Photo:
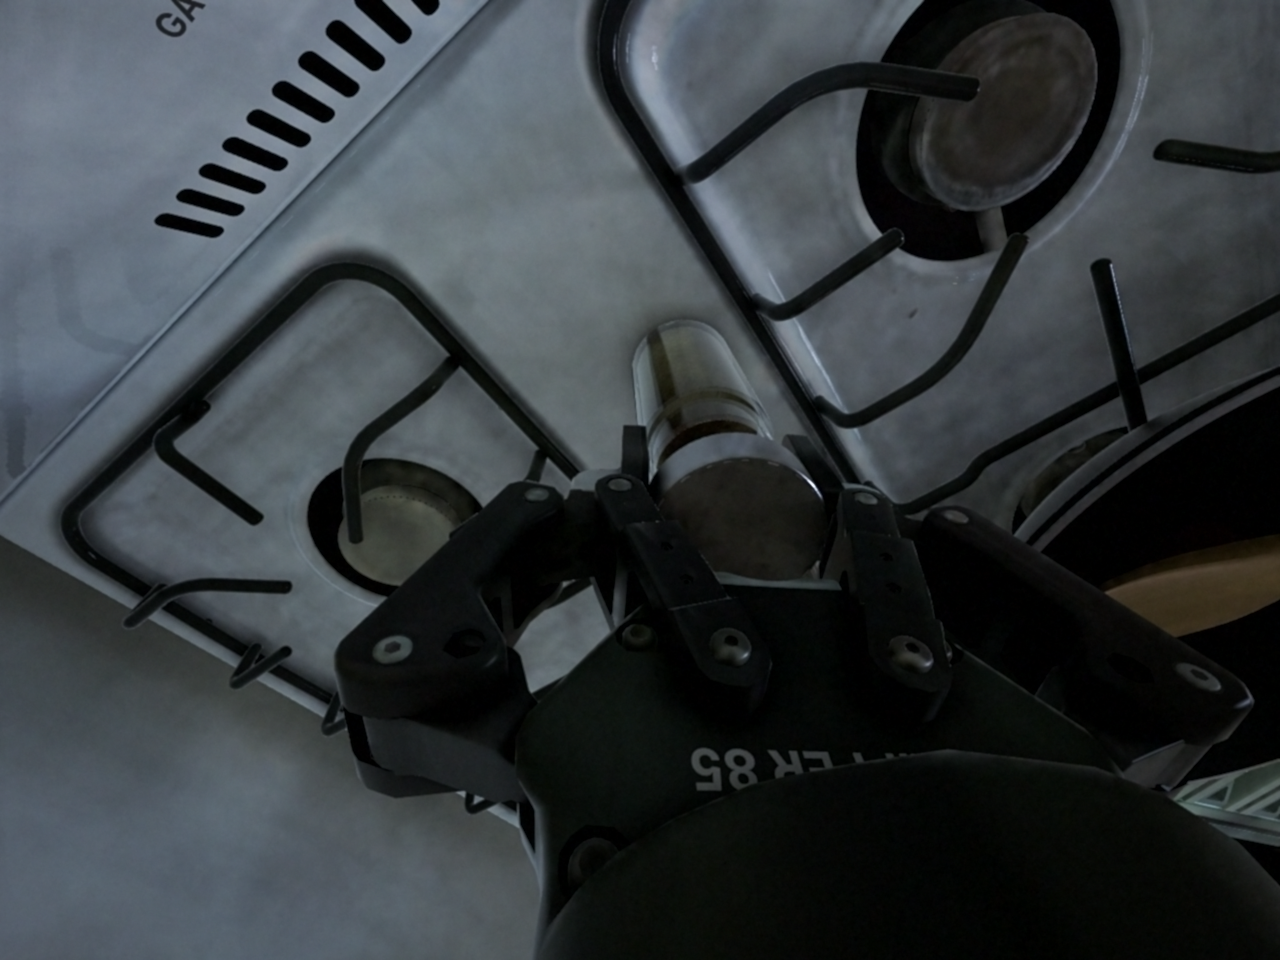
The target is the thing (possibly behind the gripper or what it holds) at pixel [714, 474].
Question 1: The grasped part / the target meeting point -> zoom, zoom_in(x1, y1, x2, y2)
zoom_in(570, 350, 820, 600)
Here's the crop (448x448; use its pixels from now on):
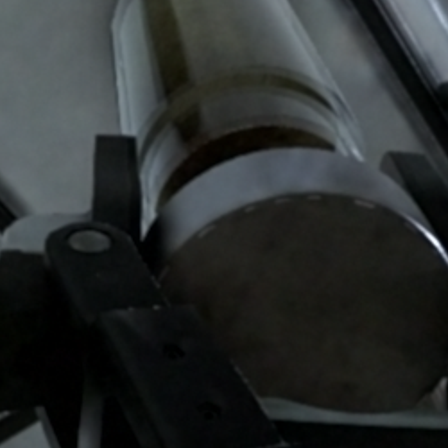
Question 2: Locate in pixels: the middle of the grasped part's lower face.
(281, 285)
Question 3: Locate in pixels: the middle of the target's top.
(259, 222)
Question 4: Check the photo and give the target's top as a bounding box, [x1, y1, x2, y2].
[142, 115, 375, 316]
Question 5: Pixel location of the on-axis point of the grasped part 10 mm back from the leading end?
(293, 323)
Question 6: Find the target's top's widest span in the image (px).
236
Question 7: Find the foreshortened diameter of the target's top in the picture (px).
194
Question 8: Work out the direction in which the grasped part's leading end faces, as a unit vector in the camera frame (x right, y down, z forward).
[-0.03, -0.47, 0.88]
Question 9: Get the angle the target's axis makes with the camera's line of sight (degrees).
33.0
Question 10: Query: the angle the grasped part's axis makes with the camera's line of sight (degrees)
32.8
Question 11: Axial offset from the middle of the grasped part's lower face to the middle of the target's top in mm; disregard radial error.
20.7 mm
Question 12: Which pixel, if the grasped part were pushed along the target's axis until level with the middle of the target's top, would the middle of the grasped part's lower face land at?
(258, 213)
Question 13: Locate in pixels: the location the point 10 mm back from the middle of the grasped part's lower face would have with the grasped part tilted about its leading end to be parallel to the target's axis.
(294, 327)
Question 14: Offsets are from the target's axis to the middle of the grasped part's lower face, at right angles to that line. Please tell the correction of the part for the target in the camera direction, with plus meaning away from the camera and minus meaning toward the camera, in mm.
+1.7 mm
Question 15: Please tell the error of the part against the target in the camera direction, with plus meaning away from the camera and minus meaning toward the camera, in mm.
-1.7 mm
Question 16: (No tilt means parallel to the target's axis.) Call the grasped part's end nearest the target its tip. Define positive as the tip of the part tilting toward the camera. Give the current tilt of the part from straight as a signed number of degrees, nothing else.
-4.1
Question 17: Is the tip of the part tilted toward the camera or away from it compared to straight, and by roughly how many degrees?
Away from the camera, 4.1°
